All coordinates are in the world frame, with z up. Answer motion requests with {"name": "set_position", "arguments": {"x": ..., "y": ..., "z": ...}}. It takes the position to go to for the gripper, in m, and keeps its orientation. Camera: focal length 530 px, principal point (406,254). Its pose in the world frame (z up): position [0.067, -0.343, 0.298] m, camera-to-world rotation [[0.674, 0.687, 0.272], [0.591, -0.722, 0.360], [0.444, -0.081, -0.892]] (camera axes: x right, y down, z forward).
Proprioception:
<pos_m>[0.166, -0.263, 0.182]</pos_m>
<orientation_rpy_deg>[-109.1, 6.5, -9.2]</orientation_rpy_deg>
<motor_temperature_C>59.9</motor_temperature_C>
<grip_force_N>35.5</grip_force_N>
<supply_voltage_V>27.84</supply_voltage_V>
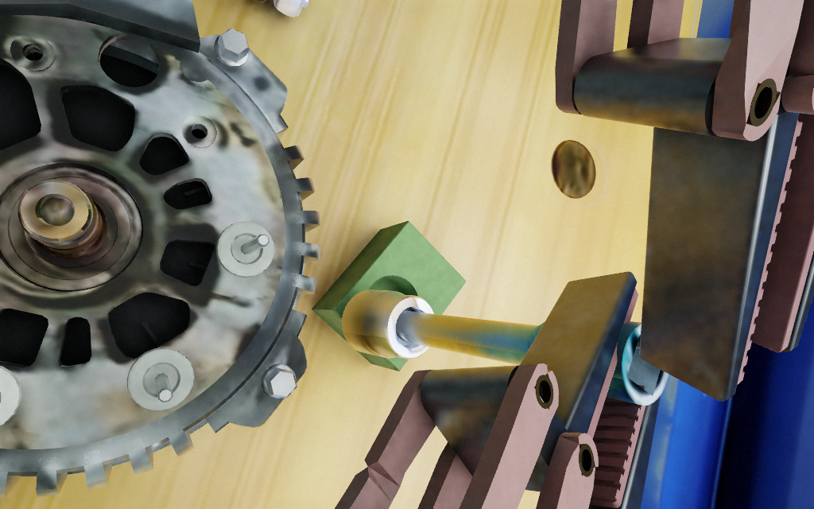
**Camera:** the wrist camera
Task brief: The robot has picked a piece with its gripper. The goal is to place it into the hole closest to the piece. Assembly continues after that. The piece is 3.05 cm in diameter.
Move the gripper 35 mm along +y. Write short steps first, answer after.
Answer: Now at [0.166, -0.263, 0.182]
Move by [0.000, 0.035, 0.000]
x: 0.166 + 0.000 = 0.166
y: -0.263 + 0.035 = -0.228
z: 0.182 + 0.000 = 0.182
Final answer: {"name": "set_position", "arguments": {"x": 0.166, "y": -0.228, "z": 0.182}}
